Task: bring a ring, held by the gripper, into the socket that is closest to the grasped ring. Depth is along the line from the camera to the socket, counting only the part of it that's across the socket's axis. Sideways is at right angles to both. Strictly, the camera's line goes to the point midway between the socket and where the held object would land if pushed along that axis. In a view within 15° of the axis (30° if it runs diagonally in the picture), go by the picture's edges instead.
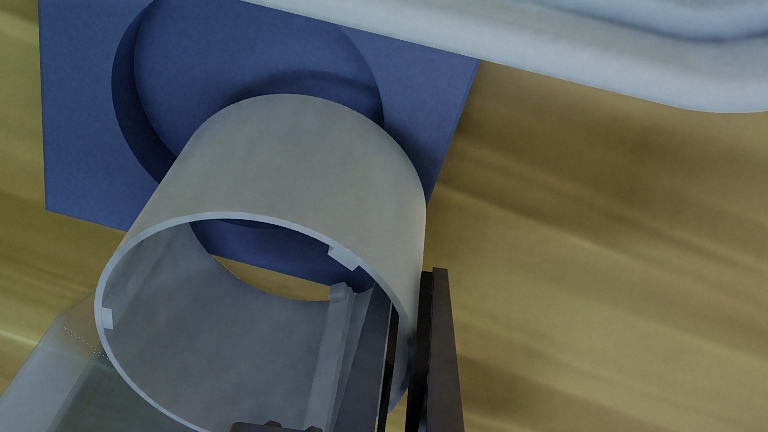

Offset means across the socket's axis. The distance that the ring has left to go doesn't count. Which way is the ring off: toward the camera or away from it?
Away from the camera, 22.2 mm.

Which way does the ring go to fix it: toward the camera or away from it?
Toward the camera, 22.2 mm.

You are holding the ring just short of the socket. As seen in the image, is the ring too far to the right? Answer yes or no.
Yes
